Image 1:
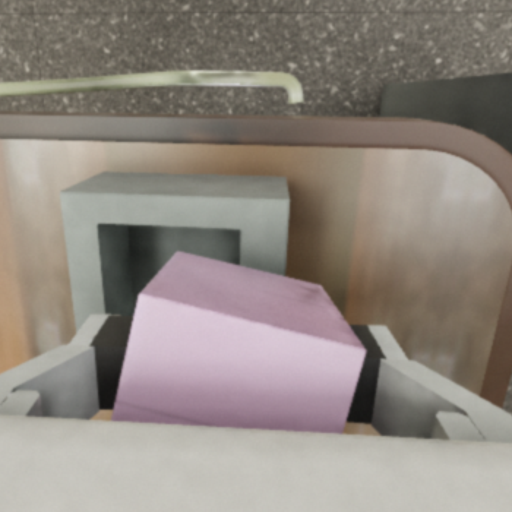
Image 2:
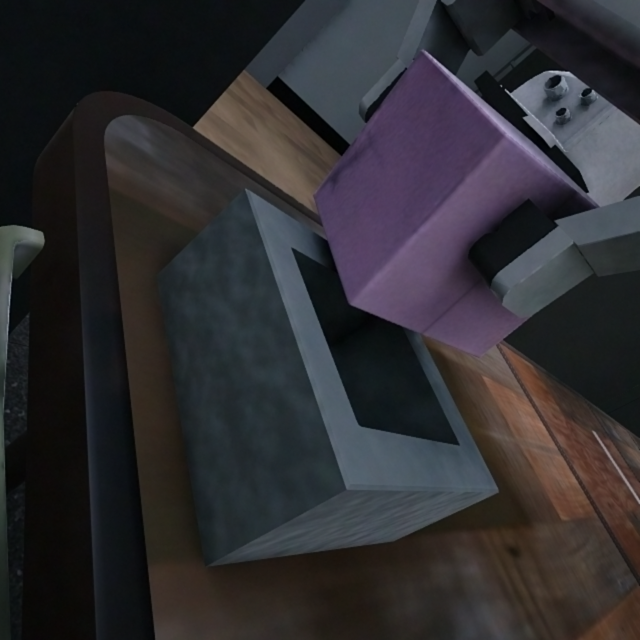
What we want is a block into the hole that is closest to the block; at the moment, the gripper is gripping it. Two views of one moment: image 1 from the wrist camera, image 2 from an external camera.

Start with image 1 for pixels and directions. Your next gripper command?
Tilt the block's back end 12 degrees to the far side, pivoting on its leading end. Roll it 12 degrees counterclockwise, as seen from its back end. Shift the block 25.5 mm left and 2.8 mm to the near side. Then slide it straight in.
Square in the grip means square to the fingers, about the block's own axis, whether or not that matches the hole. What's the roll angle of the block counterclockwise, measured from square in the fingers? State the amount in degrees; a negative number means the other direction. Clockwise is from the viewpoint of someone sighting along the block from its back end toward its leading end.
-12
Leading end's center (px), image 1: (231, 337)
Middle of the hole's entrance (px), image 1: (169, 292)
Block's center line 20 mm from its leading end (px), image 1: (229, 365)
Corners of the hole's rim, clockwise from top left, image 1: (96, 222), (240, 229), (238, 358), (108, 347)
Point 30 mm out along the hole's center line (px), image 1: (144, 341)
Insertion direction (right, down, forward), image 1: [0.12, -0.30, 0.95]
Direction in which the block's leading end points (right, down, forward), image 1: [0.06, -0.10, 0.99]
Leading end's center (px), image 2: (393, 275)
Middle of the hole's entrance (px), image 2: (379, 350)
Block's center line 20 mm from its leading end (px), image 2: (440, 225)
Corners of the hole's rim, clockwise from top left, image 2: (290, 246), (391, 304), (460, 446), (358, 426)
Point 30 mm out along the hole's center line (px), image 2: (476, 285)
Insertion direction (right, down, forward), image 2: [-0.73, 0.55, 0.40]
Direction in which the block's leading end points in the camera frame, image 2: [-0.57, 0.64, 0.51]
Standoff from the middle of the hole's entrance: 9.8 mm
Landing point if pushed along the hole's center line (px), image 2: (367, 294)
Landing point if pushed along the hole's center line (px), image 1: (234, 321)
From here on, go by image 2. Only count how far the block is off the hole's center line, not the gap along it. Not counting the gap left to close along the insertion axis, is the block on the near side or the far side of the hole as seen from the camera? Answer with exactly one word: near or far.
far
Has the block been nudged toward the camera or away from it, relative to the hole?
Away from it
